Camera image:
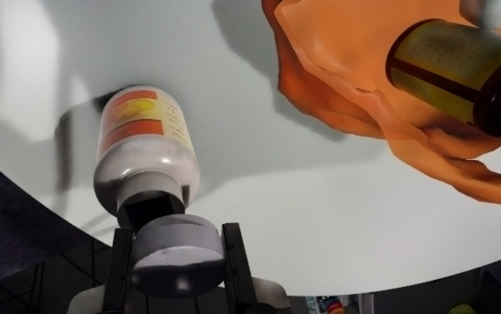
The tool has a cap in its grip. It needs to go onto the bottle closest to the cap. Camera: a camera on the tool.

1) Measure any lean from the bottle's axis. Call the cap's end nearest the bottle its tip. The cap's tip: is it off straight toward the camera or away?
Toward, by 6.2°.
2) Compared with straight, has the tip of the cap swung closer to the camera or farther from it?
closer
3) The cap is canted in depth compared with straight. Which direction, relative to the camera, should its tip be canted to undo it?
Away from the camera
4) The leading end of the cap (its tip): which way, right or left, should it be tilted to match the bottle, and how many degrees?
Left, 4.3°
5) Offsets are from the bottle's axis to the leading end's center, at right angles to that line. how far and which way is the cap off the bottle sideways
10.0 mm right
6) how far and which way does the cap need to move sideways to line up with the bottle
10.0 mm left
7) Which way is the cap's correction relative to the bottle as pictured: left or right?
Left
